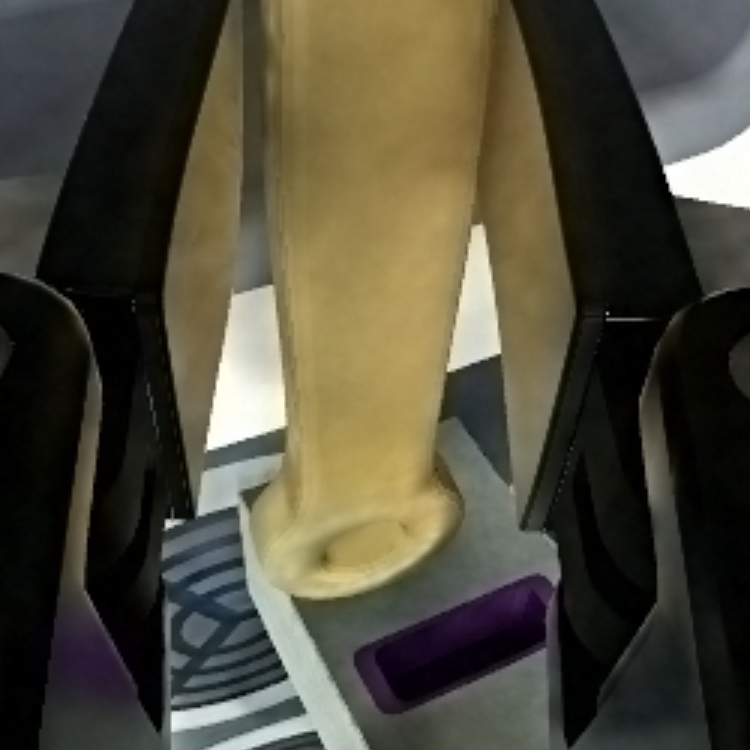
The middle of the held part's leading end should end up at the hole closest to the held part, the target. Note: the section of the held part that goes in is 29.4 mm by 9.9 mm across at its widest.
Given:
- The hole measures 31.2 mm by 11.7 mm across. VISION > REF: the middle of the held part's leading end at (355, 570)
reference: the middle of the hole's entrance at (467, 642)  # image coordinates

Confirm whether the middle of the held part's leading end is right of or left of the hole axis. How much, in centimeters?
left, 1.95 cm

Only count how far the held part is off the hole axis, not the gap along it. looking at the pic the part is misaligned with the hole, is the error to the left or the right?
to the left

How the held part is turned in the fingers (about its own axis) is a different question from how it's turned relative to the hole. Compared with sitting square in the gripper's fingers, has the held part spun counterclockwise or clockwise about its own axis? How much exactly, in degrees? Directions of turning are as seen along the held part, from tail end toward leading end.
counterclockwise, 18°

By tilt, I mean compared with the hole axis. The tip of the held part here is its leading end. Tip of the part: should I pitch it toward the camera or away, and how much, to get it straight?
Toward, 2°

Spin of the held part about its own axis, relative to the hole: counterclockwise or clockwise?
clockwise
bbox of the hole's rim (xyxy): [368, 581, 563, 705]
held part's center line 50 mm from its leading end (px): (363, 358)
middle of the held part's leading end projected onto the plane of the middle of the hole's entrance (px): (351, 634)
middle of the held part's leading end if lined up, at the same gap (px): (484, 577)
